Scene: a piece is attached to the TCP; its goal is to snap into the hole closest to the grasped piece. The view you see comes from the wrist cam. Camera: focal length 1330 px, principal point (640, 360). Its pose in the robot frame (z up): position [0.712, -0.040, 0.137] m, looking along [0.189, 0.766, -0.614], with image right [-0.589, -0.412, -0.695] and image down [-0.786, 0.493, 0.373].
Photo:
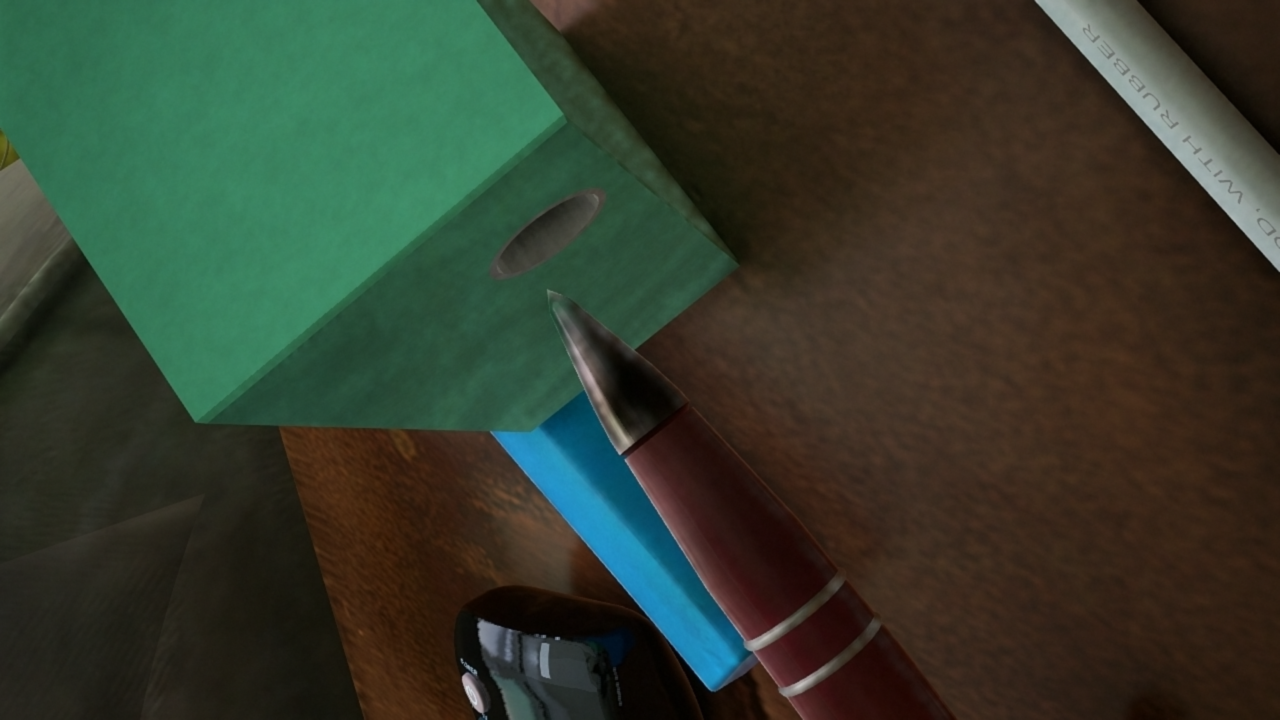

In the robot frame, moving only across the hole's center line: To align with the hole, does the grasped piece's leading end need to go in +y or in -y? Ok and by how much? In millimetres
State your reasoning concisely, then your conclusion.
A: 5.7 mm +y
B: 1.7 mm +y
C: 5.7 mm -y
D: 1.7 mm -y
Move right ≈ 3.2 mm, along [0.00, -0.62, -0.79]
Move away from the camera ≈ 4.7 mm, along [0.00, 0.79, -0.62]
y: 3.2 × -0.62 + 4.7 × 0.79 = 1.7 mm
=> B
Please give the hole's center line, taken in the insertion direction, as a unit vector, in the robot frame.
[1.00, 0.00, 0.00]
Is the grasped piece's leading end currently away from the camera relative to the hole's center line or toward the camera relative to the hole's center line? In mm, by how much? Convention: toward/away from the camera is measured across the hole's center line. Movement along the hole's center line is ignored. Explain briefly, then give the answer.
Leading end at (547, 289), hole at (548, 234)
Gap along the axis ≈ 5.7 mm
Pushed straight in, it lands at (512, 242)
Its miss has a component of 15.1 px toward the camera
Scale that way ≈ 3.22 px/mm
Offset = 15.1 / 3.22 = 4.7 mm
=> 4.7 mm toward
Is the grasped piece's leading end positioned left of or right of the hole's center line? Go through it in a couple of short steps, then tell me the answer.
Leading end at (547, 289), hole at (548, 234)
Gap along the axis ≈ 5.7 mm
Pushed straight in, it lands at (512, 242)
Its miss has a component of 33.5 px left
Scale that way ≈ 10.43 px/mm
Offset = 33.5 / 10.43 = 3.2 mm
=> Left
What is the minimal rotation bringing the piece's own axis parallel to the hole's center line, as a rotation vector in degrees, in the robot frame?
[0, 5, 5]
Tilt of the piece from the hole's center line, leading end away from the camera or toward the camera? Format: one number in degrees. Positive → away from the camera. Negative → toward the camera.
-7
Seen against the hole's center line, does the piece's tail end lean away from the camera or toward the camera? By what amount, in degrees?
7 degrees away
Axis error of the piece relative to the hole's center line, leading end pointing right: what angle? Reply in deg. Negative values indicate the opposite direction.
-1
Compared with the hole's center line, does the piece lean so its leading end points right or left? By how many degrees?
1 degree left
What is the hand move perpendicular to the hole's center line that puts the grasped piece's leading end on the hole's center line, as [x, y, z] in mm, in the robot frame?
[0.0, 1.7, -5.4]
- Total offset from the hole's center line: 5.7 mm
